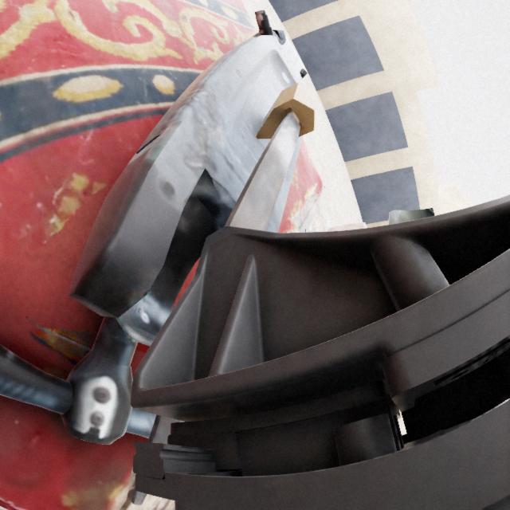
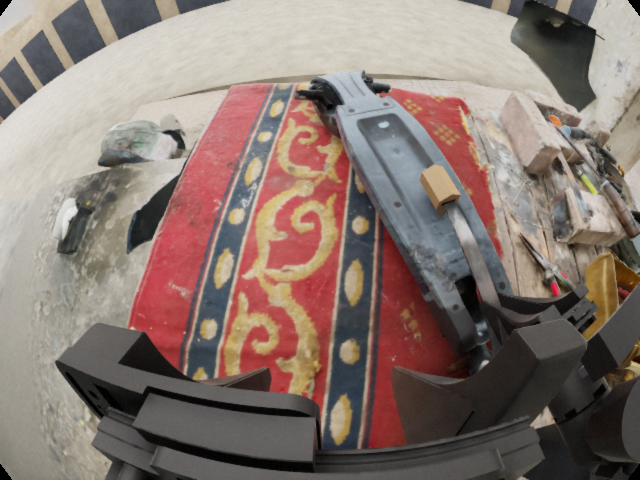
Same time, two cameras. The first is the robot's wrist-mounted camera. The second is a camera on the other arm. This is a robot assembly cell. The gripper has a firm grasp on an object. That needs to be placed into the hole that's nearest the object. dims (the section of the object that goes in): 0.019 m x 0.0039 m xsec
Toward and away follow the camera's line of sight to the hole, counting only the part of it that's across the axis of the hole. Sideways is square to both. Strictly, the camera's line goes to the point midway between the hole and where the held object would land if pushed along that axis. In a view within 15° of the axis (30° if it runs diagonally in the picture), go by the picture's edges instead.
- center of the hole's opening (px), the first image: (294, 119)
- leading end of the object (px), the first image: (294, 119)
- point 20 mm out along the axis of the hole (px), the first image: (291, 130)
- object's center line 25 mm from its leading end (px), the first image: (287, 135)
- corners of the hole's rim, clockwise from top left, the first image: (283, 110), (290, 106), (304, 128), (297, 131)
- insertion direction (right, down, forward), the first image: [0.22, -0.80, 0.55]
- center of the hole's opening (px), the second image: (448, 202)
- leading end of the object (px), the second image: (449, 202)
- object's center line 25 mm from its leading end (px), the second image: (457, 220)
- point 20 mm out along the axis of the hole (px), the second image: (456, 215)
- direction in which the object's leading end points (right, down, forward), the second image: [-0.28, -0.90, 0.34]
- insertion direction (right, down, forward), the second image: [-0.27, -0.85, 0.44]
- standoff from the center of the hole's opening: 0.9 mm
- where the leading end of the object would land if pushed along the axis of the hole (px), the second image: (448, 202)
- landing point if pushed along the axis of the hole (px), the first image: (294, 119)
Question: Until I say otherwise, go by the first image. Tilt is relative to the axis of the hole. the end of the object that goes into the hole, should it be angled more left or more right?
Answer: left
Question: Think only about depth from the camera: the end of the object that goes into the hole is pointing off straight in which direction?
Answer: Toward the camera
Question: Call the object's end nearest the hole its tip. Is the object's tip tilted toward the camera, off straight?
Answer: Yes.
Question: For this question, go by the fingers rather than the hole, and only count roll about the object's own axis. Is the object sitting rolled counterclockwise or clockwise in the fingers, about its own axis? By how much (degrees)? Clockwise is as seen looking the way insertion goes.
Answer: counterclockwise, 4 degrees
